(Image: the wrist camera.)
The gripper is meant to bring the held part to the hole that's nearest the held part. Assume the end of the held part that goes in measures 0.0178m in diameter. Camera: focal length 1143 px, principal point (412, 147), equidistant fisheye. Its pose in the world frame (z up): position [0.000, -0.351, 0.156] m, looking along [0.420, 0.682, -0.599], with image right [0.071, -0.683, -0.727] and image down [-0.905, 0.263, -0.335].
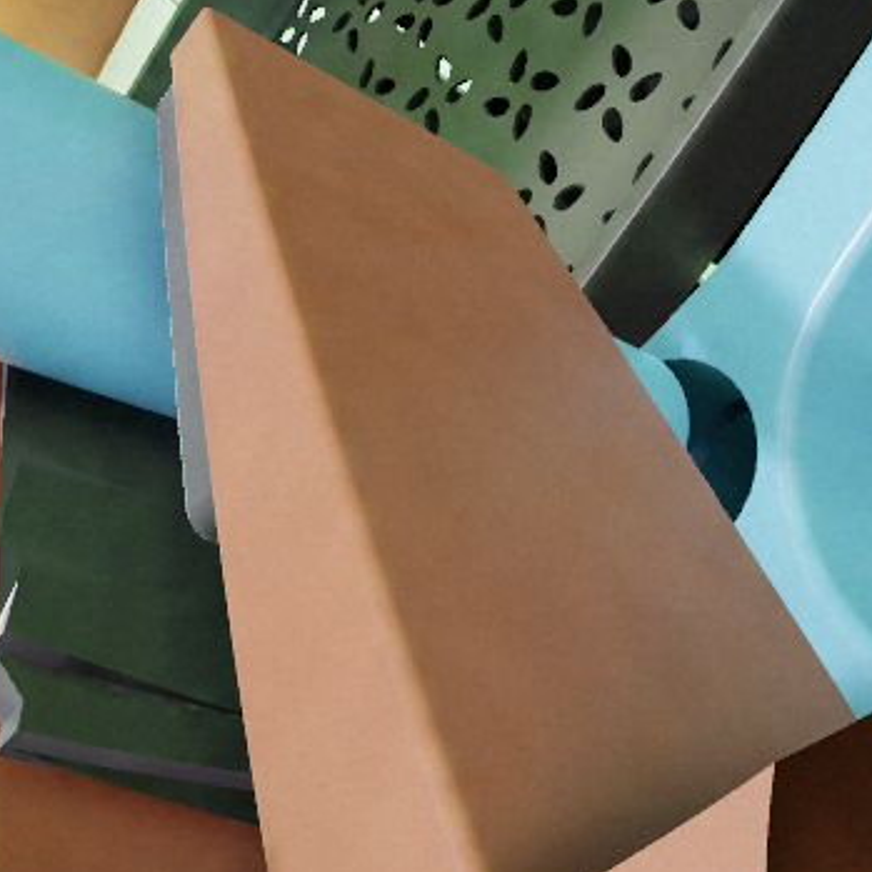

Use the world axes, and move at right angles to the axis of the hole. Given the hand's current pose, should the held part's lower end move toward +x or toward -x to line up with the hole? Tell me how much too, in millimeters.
1.8 mm -x

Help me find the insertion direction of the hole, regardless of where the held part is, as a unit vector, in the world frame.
[0.00, 0.00, -1.00]

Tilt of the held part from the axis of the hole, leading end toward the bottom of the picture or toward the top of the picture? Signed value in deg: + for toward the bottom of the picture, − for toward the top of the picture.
4

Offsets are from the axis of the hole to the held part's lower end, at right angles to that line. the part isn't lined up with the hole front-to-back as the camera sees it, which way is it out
back, away from the camera

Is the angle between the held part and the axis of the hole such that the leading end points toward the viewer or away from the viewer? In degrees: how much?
3 degrees toward

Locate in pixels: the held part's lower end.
(620, 443)

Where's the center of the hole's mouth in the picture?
(665, 460)

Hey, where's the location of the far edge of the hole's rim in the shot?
(588, 441)

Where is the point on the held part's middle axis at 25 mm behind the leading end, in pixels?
(423, 371)

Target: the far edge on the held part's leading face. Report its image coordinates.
(556, 427)

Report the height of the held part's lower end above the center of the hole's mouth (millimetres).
1.8

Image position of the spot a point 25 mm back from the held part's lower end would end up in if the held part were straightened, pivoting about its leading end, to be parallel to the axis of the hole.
(429, 393)

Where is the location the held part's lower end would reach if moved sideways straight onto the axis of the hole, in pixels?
(655, 457)

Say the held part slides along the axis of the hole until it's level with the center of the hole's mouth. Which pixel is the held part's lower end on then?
(631, 445)
